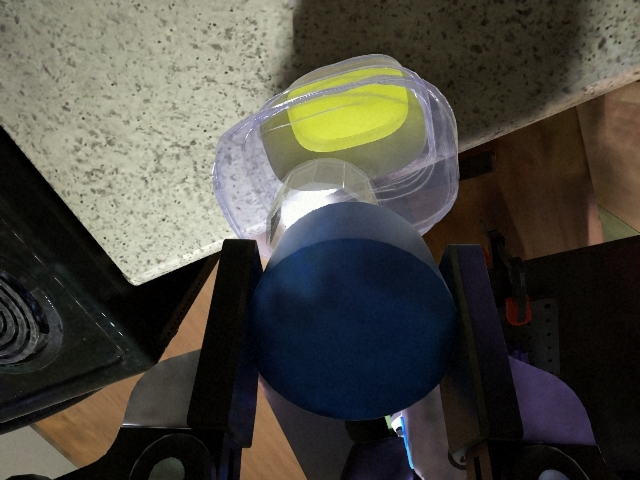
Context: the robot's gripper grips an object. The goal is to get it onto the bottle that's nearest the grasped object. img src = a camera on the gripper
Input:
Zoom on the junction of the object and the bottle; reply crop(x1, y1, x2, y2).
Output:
crop(190, 100, 520, 430)
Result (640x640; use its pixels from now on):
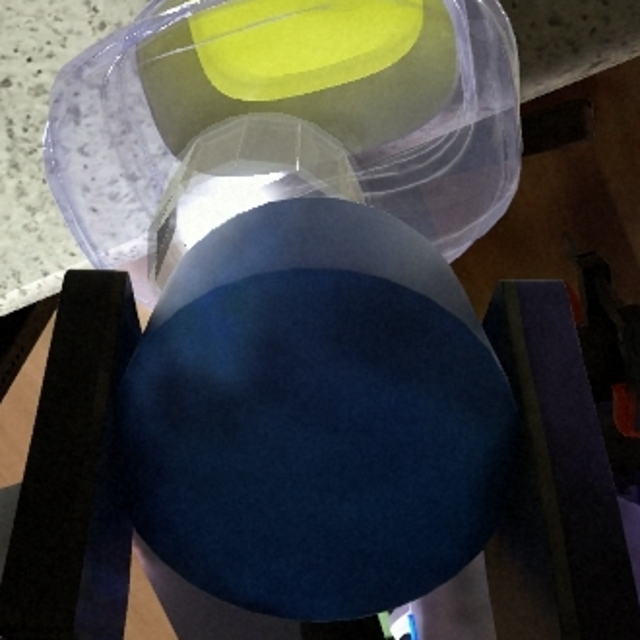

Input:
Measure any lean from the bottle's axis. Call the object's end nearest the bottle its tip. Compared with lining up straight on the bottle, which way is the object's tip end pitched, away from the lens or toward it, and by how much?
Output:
Away from the lens, 6°

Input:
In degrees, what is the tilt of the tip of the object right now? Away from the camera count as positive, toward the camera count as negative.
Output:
+6°

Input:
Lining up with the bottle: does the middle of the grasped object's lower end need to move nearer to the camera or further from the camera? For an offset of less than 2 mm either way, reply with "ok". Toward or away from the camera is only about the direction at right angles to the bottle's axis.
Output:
ok

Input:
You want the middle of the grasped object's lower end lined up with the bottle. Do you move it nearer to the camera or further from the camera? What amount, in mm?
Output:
0 mm
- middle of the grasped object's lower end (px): (311, 347)
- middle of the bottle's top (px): (257, 266)
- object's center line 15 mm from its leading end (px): (311, 406)
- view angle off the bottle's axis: 28°
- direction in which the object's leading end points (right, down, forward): [0.06, -0.36, 0.93]
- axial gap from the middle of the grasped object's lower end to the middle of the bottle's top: 23 mm
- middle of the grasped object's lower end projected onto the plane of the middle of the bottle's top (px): (311, 268)
